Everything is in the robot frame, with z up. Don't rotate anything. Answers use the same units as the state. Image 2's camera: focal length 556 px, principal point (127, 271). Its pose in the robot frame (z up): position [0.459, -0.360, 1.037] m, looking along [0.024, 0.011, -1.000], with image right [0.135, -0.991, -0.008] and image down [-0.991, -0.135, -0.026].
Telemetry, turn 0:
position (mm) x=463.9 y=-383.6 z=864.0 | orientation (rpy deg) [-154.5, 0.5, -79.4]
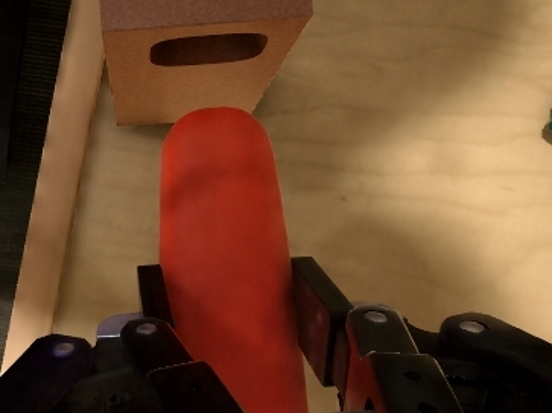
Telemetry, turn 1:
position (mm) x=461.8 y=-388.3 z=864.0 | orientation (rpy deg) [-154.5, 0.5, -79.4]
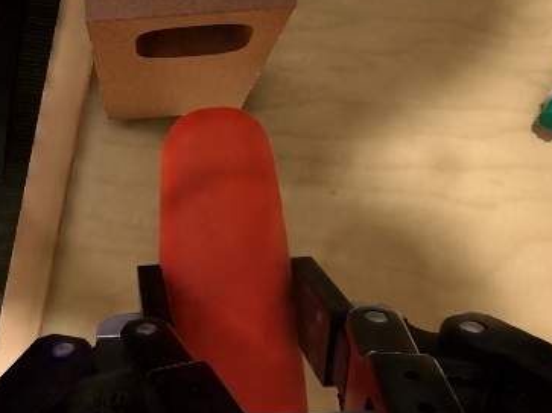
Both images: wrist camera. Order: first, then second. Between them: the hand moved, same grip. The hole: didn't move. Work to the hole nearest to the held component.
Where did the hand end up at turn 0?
x=463.9 y=-383.6 z=864.0

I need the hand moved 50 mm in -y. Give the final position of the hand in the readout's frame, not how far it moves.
x=461.8 y=-438.3 z=864.0
